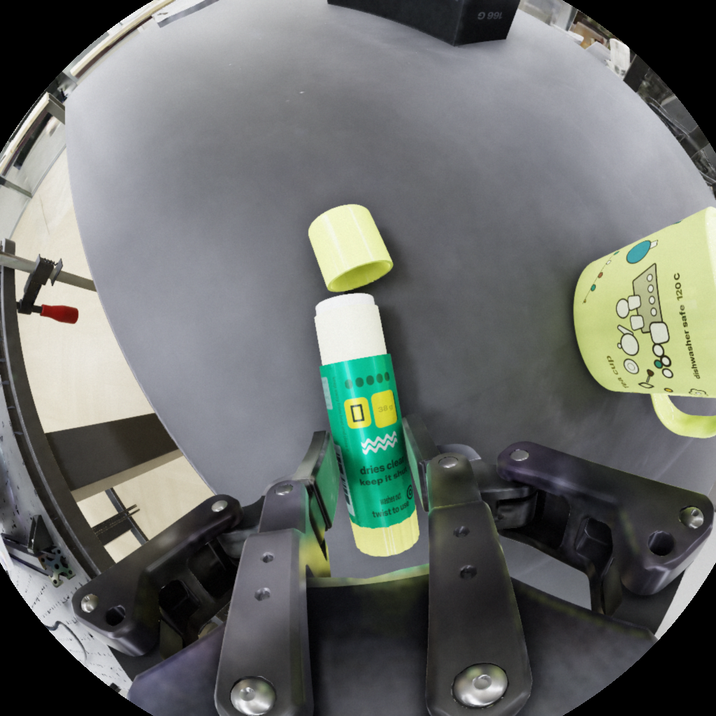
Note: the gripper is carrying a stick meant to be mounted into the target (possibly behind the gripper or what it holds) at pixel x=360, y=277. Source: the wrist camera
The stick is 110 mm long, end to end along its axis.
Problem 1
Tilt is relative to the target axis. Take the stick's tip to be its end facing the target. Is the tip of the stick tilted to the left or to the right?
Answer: The tip is tilted to the right.

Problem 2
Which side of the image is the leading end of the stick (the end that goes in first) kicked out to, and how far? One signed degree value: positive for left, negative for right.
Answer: -10°

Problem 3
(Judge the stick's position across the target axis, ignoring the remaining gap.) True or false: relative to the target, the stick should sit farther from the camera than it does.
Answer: True

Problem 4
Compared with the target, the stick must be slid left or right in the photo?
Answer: Right

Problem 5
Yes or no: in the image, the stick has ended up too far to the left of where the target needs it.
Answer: Yes
